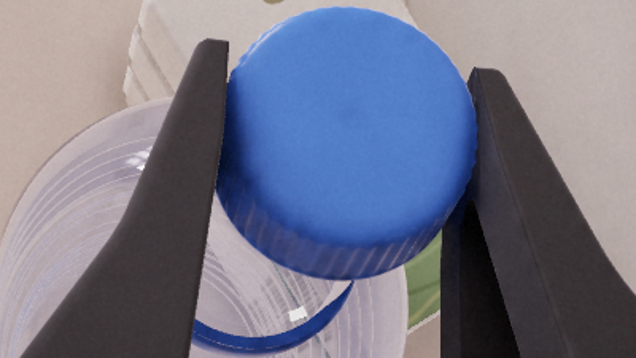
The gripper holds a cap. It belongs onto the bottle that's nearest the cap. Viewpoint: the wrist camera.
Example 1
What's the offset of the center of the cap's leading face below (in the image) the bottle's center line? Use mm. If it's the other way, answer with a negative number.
-5.7
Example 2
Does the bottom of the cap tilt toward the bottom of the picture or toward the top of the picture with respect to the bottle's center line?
down
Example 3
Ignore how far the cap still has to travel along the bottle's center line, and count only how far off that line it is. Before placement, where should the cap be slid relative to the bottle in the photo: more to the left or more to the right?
It should be slid more to the left.
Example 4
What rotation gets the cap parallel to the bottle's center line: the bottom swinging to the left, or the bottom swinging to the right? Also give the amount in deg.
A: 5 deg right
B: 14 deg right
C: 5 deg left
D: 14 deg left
C
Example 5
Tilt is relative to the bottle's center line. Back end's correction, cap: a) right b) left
a
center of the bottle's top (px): (267, 214)
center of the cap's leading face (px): (334, 158)
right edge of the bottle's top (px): (371, 219)
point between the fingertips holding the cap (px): (343, 81)
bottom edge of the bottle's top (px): (266, 322)
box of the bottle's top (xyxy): [161, 114, 369, 321]
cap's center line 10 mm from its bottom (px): (348, 127)
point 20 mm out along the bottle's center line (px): (303, 167)
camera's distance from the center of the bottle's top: 14.4 cm
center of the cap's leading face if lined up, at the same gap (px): (276, 201)
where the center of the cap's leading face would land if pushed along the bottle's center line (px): (323, 172)
